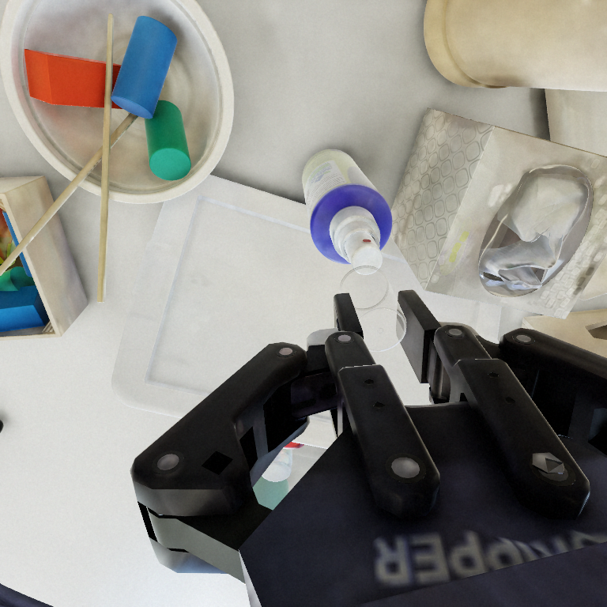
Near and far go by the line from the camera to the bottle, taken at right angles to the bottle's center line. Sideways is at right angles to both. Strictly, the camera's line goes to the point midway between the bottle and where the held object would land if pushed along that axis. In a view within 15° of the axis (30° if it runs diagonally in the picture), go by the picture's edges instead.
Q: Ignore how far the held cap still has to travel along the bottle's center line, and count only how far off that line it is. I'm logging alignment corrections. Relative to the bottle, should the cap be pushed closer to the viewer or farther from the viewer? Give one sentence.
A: It should be pushed closer to the viewer.

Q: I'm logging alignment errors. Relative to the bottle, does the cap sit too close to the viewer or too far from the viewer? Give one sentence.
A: It sits too far from the viewer.

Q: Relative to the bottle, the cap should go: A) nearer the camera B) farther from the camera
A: A

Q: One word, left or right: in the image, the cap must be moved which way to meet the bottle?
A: right

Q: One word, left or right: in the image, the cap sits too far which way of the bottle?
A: left

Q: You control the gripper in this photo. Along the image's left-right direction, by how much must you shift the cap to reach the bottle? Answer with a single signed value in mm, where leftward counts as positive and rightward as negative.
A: -6.3 mm
